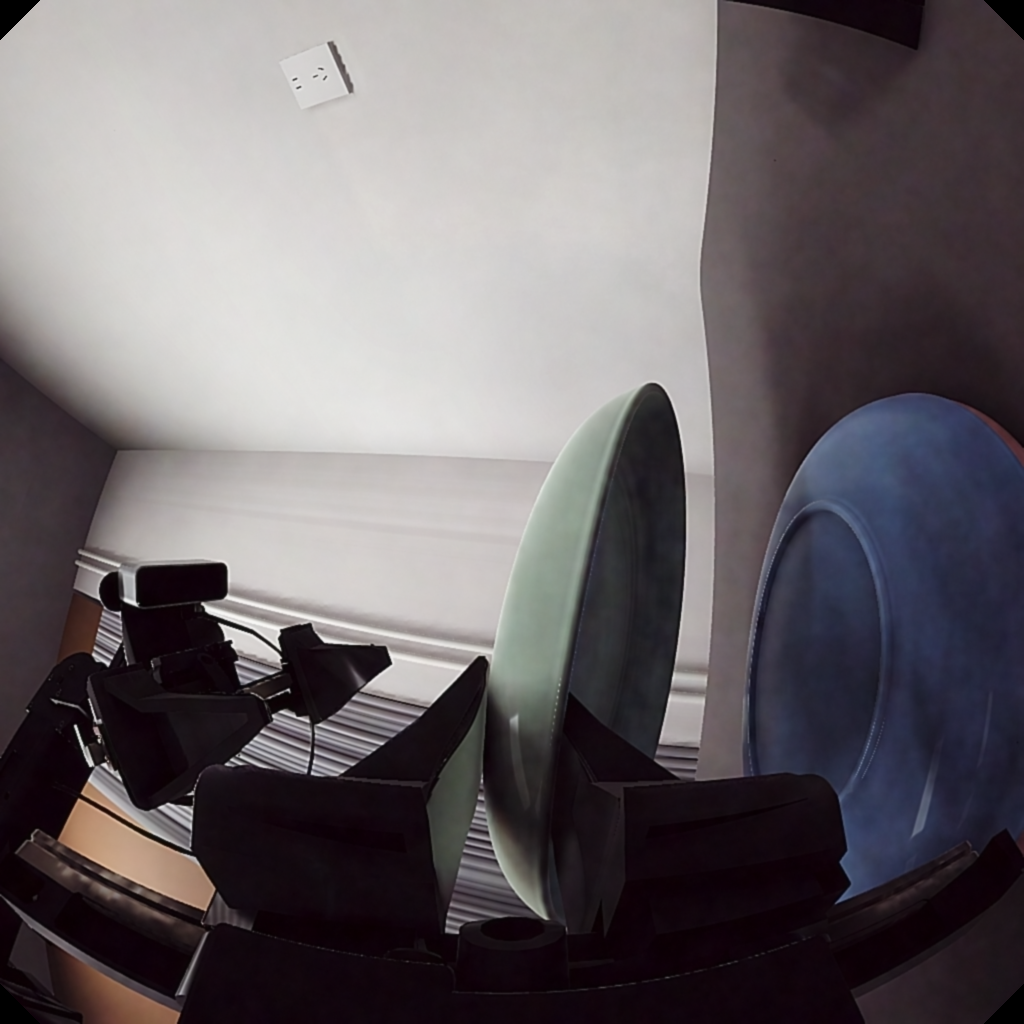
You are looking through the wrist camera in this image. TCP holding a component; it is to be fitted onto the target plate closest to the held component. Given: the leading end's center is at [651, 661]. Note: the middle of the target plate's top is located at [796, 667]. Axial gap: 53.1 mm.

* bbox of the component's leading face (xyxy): [547, 382, 686, 927]
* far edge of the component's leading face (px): [674, 665]
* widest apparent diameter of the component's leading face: 551 px
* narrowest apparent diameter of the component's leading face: 101 px
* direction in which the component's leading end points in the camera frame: [0.89, 0.06, -0.45]
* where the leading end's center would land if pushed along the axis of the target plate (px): [784, 668]
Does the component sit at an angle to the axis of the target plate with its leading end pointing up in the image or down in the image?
down
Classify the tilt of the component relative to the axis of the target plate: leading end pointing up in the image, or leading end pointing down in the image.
down
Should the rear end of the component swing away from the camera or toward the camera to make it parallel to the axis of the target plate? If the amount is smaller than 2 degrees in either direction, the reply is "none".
toward
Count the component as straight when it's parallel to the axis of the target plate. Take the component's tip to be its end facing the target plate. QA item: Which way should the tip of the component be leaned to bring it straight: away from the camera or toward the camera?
The tip should be leaned 14° away from the camera.
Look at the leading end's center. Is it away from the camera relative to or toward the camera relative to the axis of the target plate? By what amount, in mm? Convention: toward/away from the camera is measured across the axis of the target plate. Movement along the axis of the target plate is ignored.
12.2 mm away
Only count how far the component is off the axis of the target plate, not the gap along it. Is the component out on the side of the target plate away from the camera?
Yes
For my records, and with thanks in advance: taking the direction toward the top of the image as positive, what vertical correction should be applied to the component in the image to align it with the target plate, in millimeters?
+0.6 mm
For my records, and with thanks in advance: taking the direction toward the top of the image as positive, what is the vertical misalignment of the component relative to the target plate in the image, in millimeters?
-0.6 mm
